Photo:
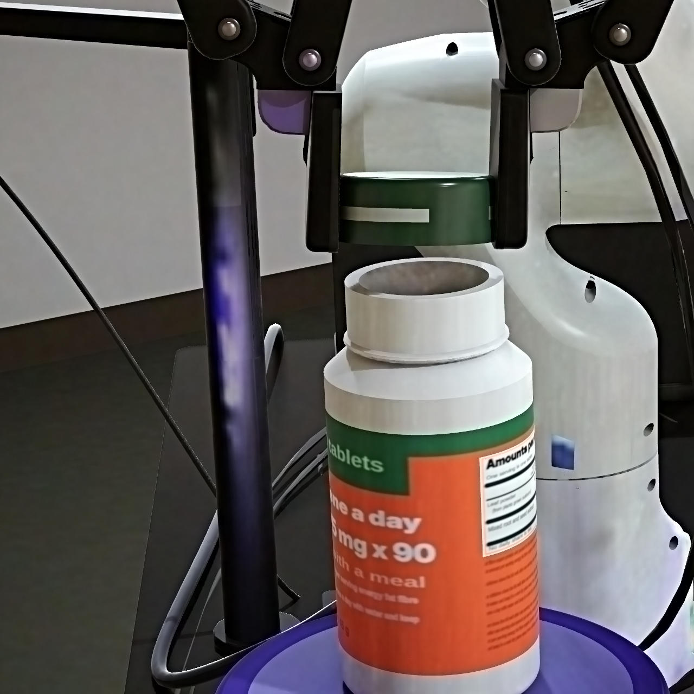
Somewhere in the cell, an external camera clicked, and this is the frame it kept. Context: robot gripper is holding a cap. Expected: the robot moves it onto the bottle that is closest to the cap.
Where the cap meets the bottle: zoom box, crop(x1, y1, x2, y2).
crop(270, 90, 560, 380)
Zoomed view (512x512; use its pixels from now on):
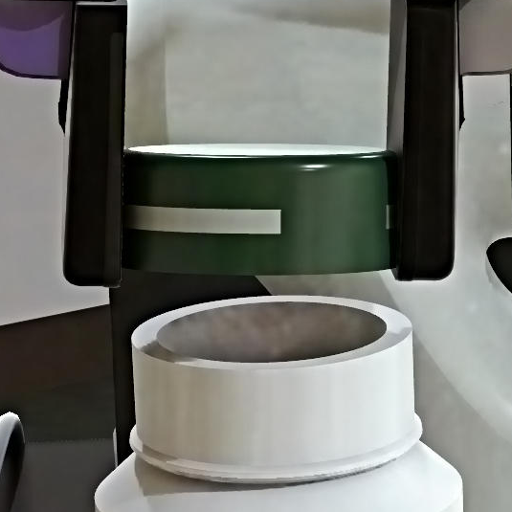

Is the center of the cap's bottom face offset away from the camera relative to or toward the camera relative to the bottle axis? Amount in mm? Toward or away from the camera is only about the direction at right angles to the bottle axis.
3.5 mm toward

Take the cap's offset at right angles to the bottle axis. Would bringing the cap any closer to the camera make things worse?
Yes

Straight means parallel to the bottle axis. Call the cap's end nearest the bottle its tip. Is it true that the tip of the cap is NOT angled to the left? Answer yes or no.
no

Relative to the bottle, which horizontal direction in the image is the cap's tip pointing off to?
Left

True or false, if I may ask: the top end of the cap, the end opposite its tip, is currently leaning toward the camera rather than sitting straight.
False

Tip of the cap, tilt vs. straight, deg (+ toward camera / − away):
10°
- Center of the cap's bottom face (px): (256, 263)
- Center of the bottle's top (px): (271, 331)
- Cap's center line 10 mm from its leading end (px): (256, 188)
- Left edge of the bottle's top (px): (130, 337)
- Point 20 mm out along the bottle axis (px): (265, 185)
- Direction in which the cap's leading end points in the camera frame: [0.00, 0.99, 0.13]
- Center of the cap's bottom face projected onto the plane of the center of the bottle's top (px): (259, 338)
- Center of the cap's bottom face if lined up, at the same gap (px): (268, 257)
